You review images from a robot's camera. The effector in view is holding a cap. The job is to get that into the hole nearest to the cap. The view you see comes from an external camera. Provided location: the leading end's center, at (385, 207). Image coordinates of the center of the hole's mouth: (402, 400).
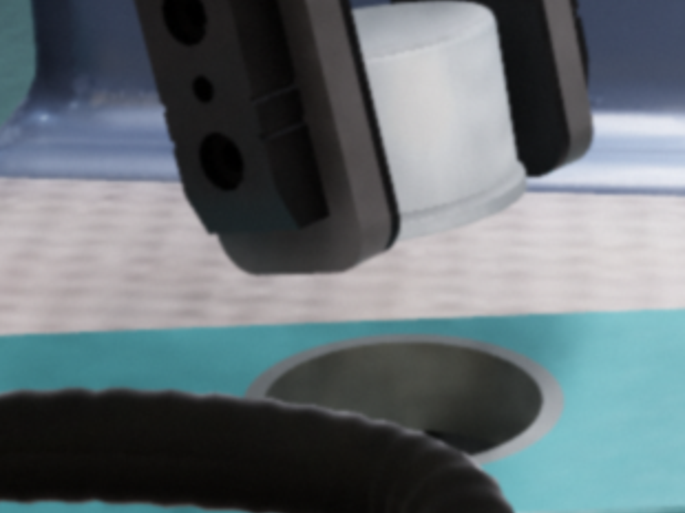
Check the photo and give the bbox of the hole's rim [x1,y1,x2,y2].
[262, 342, 541, 464]
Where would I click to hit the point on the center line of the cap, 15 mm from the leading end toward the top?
(366, 84)
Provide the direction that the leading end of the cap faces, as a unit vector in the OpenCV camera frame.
[0.16, 0.94, 0.29]
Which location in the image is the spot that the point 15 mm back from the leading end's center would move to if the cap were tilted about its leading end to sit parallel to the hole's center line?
(381, 86)
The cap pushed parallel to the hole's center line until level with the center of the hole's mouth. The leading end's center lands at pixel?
(391, 403)
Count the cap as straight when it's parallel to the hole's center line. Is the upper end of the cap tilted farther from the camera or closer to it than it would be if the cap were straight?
farther
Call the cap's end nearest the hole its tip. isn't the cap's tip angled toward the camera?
yes
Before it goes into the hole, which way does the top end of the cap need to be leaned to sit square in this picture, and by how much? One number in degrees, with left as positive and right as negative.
-7°
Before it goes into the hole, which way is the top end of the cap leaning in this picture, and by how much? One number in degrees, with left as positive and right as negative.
7°
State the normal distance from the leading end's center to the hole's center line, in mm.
1.7 mm
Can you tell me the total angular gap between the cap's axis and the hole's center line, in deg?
10°
